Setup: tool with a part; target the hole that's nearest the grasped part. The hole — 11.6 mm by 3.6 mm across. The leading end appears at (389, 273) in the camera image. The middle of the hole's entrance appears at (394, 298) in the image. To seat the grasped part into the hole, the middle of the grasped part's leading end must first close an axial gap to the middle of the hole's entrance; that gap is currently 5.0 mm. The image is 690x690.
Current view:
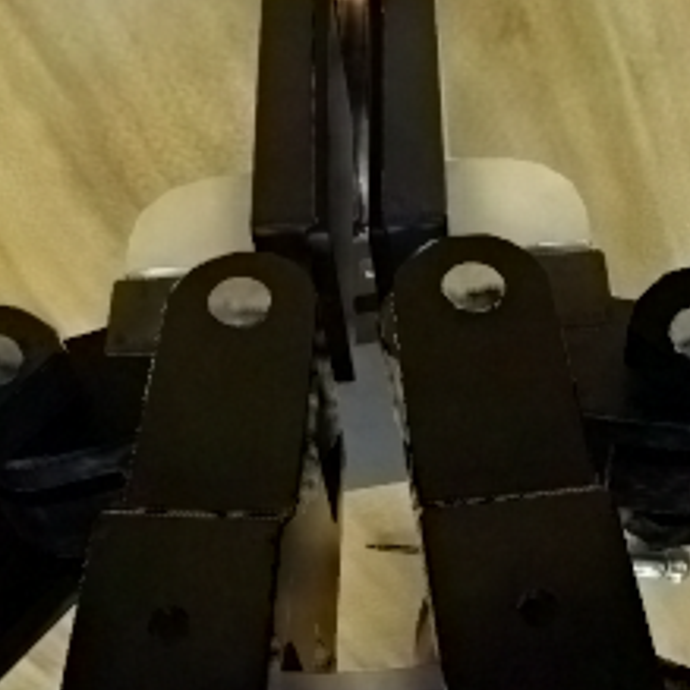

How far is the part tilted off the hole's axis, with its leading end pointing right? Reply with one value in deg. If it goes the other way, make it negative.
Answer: -2
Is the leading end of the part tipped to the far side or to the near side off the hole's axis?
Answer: Far side
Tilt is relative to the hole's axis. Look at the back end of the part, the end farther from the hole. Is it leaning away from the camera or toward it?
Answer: Toward it
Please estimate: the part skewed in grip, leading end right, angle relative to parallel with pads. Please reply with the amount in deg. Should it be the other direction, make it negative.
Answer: 0
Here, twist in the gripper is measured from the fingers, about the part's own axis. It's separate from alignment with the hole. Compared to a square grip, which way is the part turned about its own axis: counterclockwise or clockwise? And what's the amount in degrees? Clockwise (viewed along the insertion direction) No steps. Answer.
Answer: 1 deg counterclockwise
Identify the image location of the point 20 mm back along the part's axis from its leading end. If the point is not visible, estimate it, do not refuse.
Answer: (377, 184)
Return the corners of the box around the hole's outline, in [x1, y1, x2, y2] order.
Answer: [353, 284, 434, 314]
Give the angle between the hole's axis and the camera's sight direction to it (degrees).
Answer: 44
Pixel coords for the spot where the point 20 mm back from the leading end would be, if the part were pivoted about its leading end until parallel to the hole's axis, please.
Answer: (368, 164)
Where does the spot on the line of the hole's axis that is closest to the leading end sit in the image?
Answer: (389, 274)
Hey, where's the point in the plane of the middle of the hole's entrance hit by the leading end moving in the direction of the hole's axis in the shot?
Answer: (394, 298)
